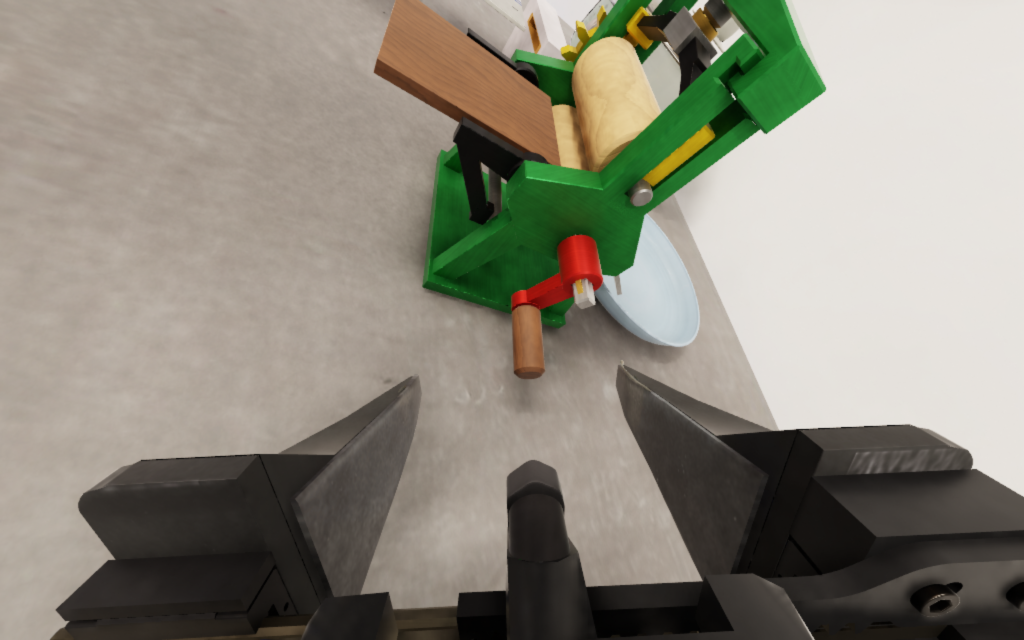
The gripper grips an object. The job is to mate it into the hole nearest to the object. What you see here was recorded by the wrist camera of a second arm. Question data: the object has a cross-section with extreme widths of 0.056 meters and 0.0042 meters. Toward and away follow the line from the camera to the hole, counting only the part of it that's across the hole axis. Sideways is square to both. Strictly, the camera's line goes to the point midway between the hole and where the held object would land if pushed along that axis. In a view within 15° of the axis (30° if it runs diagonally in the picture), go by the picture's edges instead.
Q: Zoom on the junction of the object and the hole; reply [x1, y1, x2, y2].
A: [460, 0, 560, 100]
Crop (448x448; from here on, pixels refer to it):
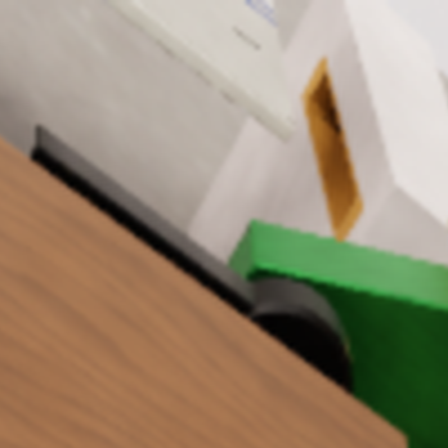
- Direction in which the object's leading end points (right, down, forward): [0.83, 0.16, 0.54]
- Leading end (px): (280, 71)
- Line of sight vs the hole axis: 70.0 degrees
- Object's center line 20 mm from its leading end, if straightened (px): (212, 14)
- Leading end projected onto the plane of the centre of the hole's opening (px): (338, 120)
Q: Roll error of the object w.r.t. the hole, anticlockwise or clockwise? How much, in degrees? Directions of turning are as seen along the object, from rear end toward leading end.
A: Clockwise, 2.0 degrees
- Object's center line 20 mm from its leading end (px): (211, 15)
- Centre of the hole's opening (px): (330, 149)
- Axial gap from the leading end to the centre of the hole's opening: 17.8 mm
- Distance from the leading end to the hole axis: 6.9 mm
